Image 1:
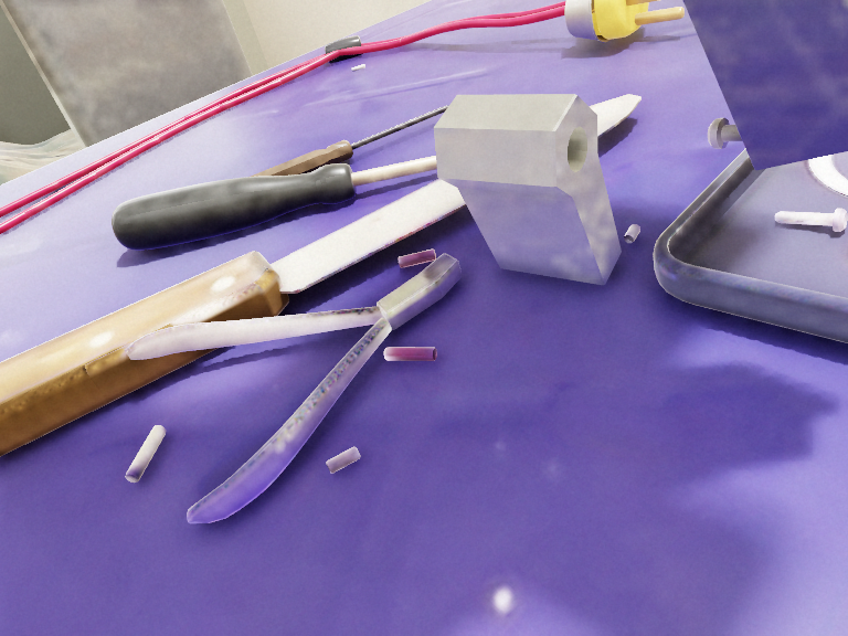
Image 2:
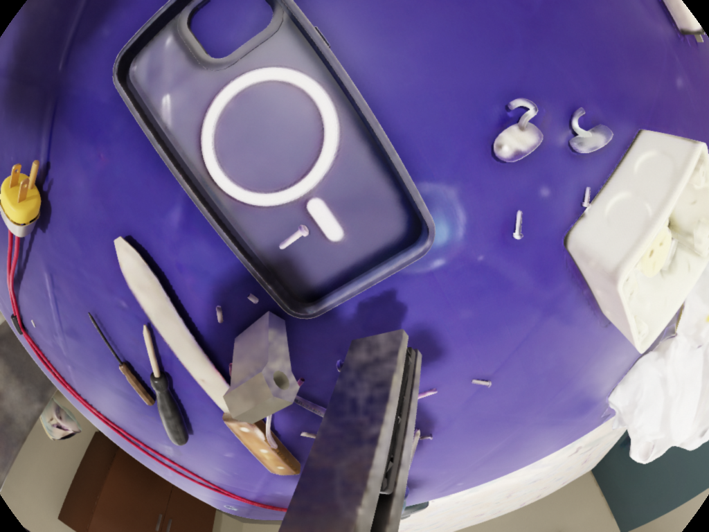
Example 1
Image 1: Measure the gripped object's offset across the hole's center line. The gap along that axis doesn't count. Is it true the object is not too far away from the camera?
Yes
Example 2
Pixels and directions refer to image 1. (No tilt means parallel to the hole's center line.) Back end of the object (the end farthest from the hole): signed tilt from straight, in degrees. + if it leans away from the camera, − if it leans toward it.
-9°
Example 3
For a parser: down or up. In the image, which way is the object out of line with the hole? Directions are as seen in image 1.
up
